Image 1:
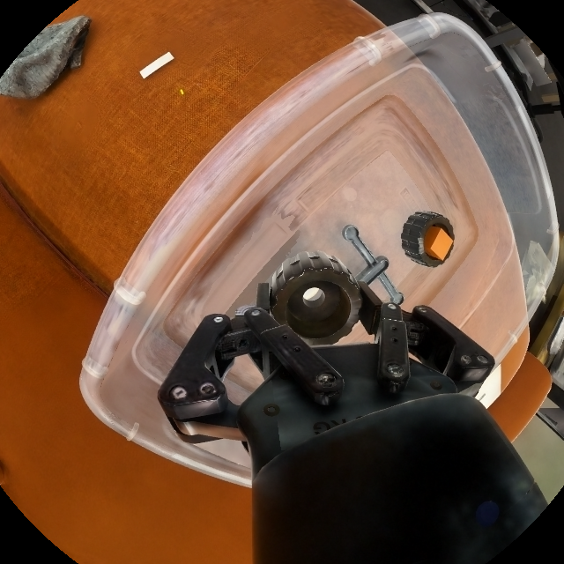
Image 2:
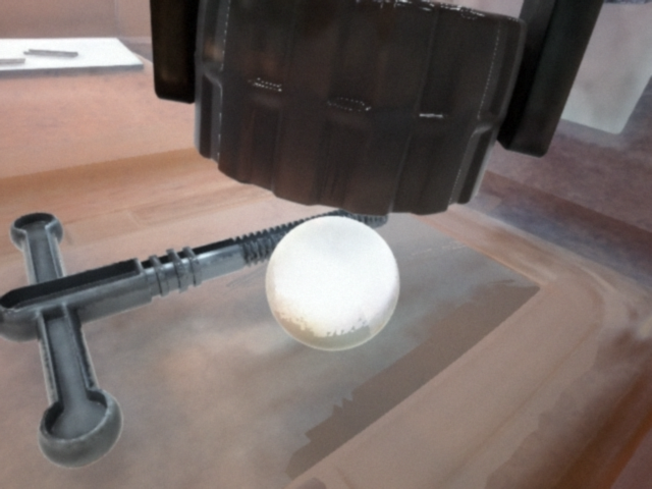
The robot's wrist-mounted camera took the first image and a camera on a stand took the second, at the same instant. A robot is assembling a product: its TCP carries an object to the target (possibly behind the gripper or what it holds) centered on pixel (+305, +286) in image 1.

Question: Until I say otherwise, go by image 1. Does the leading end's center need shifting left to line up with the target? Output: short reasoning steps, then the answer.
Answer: Leading end at (311, 290), target at (305, 286)
Gap along the axis ≈ 20.8 mm
Pushed straight on, it lands at (304, 282)
Its miss has a component of 1.5 px left
Scale that way ≈ 1.19 px/mm
Offset = 1.5 / 1.19 = 1.3 mm
Answer: No

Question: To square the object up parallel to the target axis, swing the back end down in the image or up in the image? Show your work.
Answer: Leading end at (311, 290)
30 mm back along its center line: (318, 310)
If it were straight, that would be at (325, 307)
The difference has a component of 2.8 px down in the image
At about 1.48 px/mm, that's 2.8 / 1.48 = 1.9 mm
Its back end leans asin(1.9 / 30) = 4° that way, so its leading end points up in the image
Answer: Up

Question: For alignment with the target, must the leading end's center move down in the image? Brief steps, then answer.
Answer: Leading end at (311, 290), target at (305, 286)
Gap along the axis ≈ 20.8 mm
Pushed straight on, it lands at (304, 282)
Its miss has a component of 4.4 px up in the image
Scale that way ≈ 1.17 px/mm
Offset = 4.4 / 1.17 = 3.8 mm
Answer: Yes

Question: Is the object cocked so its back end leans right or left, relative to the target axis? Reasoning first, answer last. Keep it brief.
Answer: Leading end at (311, 290)
30 mm back along its center line: (318, 310)
If it were straight, that would be at (325, 307)
The difference has a component of 6.7 px left
At about 1.53 px/mm, that's 6.7 / 1.53 = 4.4 mm
Its back end leans asin(4.4 / 30) = 8° that way, so its leading end points right
Answer: Left
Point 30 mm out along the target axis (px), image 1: (316, 300)
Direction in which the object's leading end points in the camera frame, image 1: [-0.02, -0.37, 0.93]
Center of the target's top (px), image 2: (333, 226)
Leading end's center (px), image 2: (338, 153)
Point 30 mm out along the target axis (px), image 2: (335, 106)
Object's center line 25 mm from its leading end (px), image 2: (361, 28)
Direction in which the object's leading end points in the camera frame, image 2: [-0.16, 0.85, 0.50]
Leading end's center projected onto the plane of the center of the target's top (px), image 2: (336, 234)

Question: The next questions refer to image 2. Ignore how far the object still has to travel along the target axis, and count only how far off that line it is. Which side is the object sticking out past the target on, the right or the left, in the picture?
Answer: right

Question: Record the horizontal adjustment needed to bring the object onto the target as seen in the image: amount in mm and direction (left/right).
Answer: 0.8 mm left
